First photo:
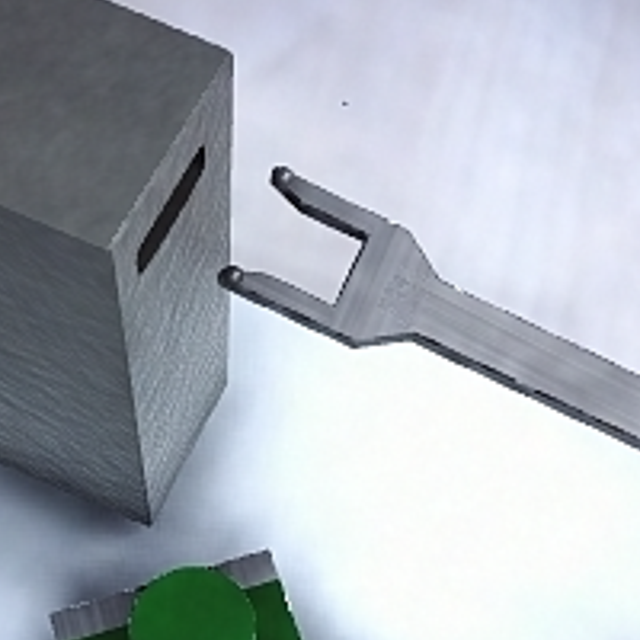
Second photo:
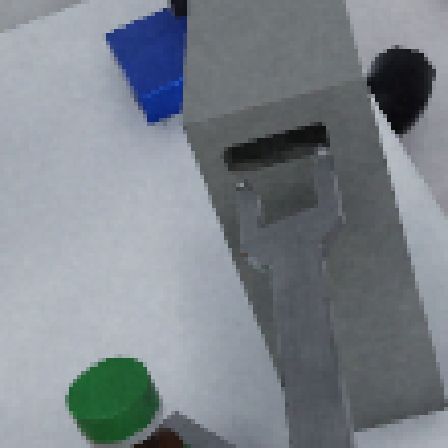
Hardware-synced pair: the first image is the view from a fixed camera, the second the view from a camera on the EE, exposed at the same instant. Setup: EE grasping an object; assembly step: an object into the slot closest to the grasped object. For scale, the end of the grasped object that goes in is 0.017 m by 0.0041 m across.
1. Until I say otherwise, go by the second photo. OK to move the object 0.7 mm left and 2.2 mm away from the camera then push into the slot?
Not yet. Swing the object's rear end 5 degrees towards the camera, pivoting on its leading end. Roll it 9 degrees clockwise, as seen from its rear end. Then make that move, and guide it straight in.
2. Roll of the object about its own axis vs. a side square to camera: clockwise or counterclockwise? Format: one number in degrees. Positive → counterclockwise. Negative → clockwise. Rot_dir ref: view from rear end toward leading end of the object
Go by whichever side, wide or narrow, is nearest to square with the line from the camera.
18
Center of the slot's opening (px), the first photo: (171, 210)
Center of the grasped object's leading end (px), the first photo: (246, 222)
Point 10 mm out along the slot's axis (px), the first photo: (247, 242)
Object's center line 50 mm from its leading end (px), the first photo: (618, 399)
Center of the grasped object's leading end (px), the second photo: (282, 166)
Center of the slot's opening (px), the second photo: (276, 149)
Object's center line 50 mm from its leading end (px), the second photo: (314, 395)
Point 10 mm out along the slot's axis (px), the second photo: (279, 180)
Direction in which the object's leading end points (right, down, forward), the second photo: [-0.11, -0.65, 0.75]
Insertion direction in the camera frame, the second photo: [-0.09, -0.58, 0.81]
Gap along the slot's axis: 9.3 mm
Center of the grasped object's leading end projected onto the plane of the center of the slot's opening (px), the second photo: (279, 138)
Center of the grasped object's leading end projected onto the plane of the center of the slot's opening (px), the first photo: (175, 193)
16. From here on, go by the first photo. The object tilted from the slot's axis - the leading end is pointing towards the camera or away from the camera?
Towards
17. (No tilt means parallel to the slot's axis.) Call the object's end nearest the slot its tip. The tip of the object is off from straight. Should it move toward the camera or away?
away
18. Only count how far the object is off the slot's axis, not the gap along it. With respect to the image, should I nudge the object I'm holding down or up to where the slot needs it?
down
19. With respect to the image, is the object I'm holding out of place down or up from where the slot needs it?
up
